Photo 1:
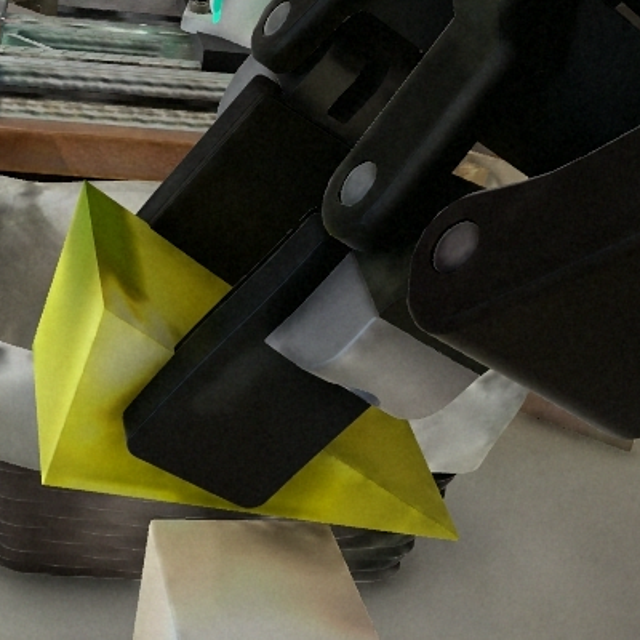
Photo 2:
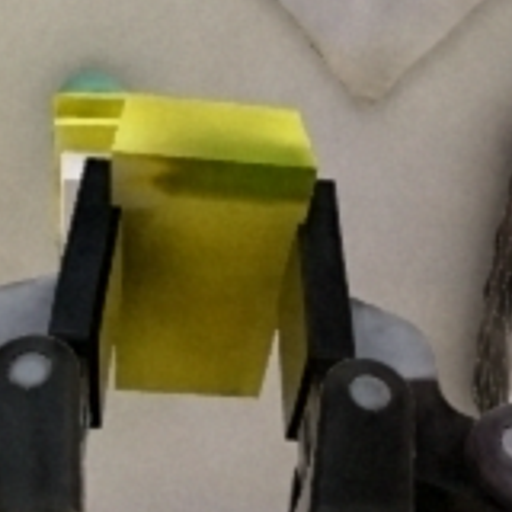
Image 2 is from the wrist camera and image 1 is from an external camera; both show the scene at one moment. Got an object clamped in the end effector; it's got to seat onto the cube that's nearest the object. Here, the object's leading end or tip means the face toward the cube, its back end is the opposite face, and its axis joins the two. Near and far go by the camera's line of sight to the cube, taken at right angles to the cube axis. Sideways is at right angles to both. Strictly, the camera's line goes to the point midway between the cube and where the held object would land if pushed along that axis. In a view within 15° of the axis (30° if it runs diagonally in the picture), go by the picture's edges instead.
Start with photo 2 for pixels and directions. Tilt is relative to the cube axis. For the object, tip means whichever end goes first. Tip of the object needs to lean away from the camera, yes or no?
Yes
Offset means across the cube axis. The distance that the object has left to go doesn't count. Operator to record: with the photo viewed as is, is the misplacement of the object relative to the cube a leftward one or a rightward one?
Rightward
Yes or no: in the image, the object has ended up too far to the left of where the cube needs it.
No
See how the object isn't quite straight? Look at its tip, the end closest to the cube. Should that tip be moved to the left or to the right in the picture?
Left
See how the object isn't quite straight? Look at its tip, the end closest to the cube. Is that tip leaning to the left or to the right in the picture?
Right
